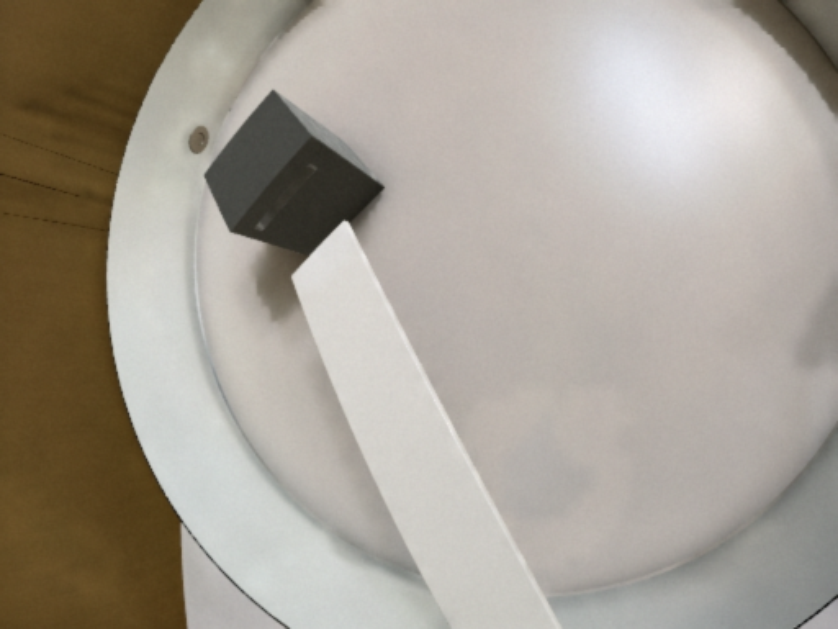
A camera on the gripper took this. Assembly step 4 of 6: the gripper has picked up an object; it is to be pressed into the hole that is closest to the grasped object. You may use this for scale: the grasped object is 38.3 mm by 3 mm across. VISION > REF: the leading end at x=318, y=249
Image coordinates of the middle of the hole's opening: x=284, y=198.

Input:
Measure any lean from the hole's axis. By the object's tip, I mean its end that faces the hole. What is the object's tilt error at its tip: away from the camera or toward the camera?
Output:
The tip is off by 5° away from the camera.
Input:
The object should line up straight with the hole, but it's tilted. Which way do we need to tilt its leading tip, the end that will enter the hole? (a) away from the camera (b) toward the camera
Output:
b
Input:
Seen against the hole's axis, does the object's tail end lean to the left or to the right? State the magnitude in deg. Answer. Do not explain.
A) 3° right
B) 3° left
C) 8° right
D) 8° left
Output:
D
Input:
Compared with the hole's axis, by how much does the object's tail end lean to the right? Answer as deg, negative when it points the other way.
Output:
-8
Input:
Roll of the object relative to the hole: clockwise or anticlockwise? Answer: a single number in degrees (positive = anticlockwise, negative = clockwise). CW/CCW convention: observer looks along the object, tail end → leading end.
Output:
5
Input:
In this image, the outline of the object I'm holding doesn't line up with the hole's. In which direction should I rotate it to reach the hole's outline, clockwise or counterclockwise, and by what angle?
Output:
Clockwise, 5°.
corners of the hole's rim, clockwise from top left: x=307, y=166, x=315, y=170, x=263, y=228, x=256, y=226
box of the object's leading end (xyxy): [290, 219, 348, 275]
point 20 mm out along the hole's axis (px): x=301, y=223
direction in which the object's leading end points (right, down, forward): [-0.44, -0.80, 0.41]
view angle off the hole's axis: 47°
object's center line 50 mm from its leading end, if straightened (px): x=377, y=337
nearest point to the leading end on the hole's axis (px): x=319, y=252
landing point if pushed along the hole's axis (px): x=282, y=195
